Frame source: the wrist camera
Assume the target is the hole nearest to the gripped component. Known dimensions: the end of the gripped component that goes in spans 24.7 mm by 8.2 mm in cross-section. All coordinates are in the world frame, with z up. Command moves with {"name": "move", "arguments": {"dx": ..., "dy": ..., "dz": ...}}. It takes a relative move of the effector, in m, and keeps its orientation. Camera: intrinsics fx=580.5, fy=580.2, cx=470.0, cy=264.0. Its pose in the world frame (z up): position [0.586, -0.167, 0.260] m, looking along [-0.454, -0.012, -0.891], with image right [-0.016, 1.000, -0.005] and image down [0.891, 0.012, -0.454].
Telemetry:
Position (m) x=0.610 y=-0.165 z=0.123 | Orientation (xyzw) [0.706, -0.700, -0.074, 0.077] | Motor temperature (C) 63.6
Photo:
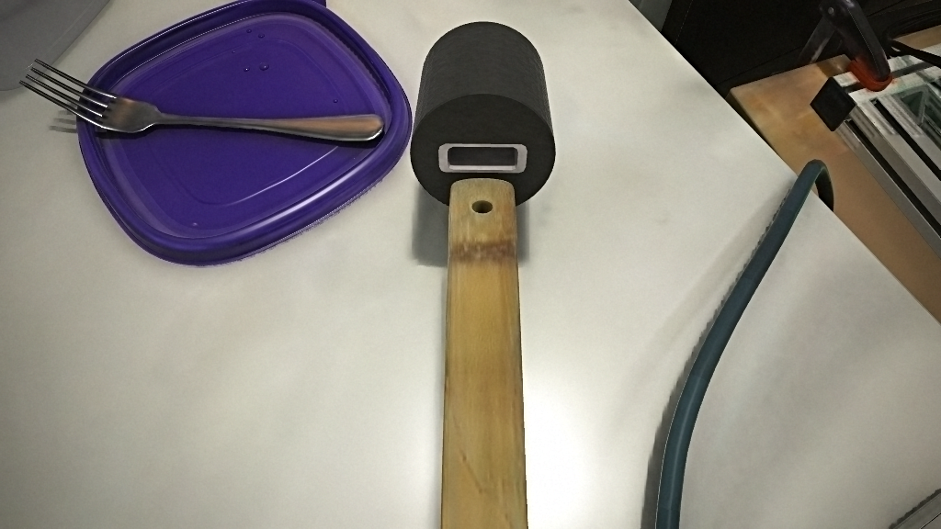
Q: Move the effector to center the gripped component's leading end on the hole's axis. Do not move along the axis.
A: {"name": "move", "arguments": {"dx": -0.003, "dy": 0.000, "dz": 0.010}}
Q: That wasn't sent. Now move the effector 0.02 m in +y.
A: {"name": "move", "arguments": {"dx": 0.000, "dy": 0.020, "dz": 0.000}}
